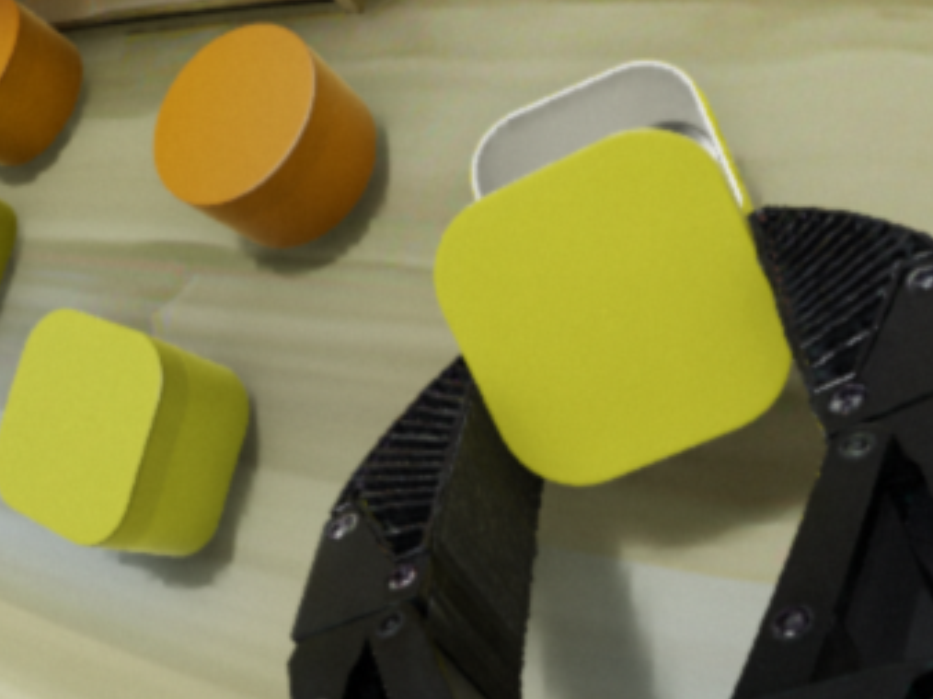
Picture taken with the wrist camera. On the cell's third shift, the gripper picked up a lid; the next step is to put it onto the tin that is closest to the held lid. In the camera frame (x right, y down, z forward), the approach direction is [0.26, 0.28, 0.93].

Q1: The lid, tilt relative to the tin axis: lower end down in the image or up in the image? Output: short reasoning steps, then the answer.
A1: Lower end at [618, 304]
10 mm back along its center line: [608, 312]
If it were straight, that would be at [603, 288]
The difference has a component of 23.3 px down in the image
At about 5.54 px/mm, that's 23.3 / 5.54 = 4.2 mm
Its upper end leans asin(4.2 / 10) = 25° that way, so its lower end points up in the image
Answer: up

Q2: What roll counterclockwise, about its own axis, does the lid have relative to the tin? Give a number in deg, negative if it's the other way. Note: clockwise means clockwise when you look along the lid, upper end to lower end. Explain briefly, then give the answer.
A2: Across its lower end, its midline runs from [555, 167] to [680, 438]
Matched to the tin, that would run from [557, 166] to [679, 439]
So it's rolled about 1° counterclockwise
Answer: 1

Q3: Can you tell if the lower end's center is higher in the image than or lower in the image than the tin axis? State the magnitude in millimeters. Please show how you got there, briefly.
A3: Lower end at [618, 304], tin at [600, 188]
Gap along the axis ≈ 15.1 mm
Pushed straight on, it lands at [638, 325]
Its miss has a component of 141.0 px down in the image
Scale that way ≈ 4.67 px/mm
Offset = 141.0 / 4.67 = 30.2 mm
Answer: lower, 30.2 mm
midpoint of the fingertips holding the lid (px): [642, 322]
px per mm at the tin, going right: 4.7
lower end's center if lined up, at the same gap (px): [579, 158]
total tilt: 25 deg
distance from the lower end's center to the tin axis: 31.2 mm
